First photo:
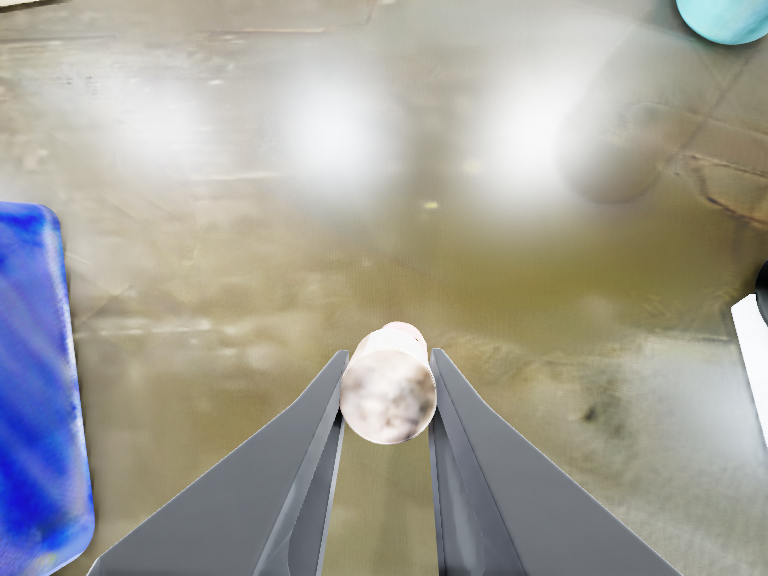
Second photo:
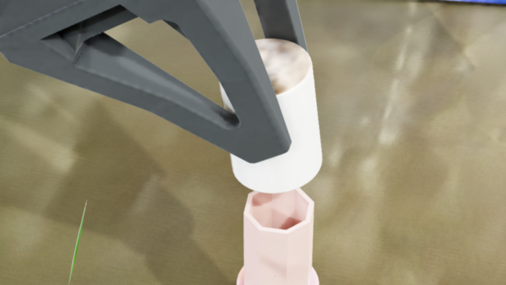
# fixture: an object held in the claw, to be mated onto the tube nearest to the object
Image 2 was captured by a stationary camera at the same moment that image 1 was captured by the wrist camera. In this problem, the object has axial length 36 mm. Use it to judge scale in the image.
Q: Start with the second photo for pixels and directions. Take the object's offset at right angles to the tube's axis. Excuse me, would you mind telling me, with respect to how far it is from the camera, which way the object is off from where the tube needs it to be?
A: Too far from the camera
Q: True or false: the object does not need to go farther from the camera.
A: True
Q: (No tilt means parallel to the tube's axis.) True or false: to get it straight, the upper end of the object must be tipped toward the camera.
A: True
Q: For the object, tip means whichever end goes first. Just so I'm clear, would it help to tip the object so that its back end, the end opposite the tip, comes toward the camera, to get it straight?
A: Yes
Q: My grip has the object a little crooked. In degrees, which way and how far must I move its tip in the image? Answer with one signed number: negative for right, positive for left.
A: 6°
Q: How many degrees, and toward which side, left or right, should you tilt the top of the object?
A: 6 degrees, right
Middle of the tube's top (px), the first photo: [402, 354]
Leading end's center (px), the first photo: [389, 364]
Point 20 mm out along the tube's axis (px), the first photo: [405, 360]
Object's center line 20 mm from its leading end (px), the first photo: [388, 379]
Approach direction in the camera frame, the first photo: [0.01, 0.09, 1.00]
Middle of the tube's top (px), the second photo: [279, 207]
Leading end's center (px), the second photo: [277, 163]
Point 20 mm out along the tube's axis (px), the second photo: [279, 158]
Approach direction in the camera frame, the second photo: [0.00, 0.72, 0.70]
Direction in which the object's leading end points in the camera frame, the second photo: [0.11, 0.75, 0.66]
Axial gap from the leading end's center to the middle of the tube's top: 1.25 cm
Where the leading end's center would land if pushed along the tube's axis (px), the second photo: [276, 193]
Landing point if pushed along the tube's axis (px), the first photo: [389, 360]
